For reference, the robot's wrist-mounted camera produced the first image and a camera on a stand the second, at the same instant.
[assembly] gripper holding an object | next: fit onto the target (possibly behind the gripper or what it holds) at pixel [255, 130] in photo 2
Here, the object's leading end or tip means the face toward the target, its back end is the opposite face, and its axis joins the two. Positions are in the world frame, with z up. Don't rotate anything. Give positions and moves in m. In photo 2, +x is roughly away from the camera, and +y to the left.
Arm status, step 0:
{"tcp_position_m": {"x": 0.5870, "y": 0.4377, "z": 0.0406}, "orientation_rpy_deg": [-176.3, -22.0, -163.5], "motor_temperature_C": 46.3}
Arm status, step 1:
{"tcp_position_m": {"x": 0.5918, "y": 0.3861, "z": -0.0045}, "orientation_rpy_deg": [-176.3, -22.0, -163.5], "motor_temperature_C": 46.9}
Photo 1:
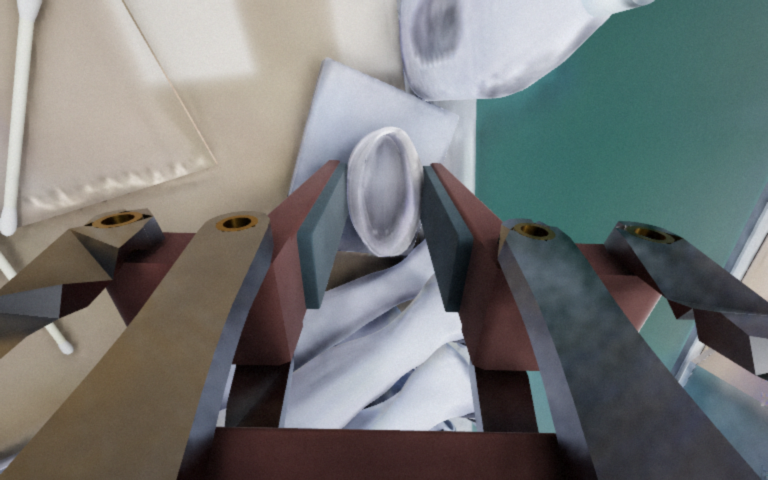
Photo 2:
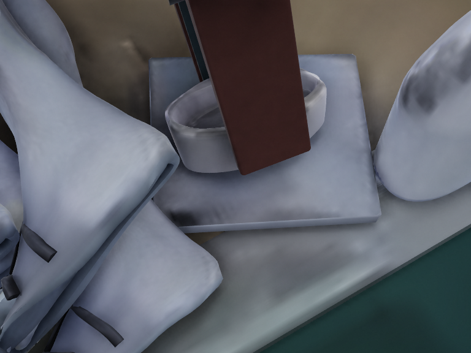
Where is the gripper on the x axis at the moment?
0.5918
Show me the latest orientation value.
[-176.3, -22.0, -163.5]
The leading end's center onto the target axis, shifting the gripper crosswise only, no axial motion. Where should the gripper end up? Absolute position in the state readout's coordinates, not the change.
{"x": 0.5945, "y": 0.3843, "z": -0.0045}
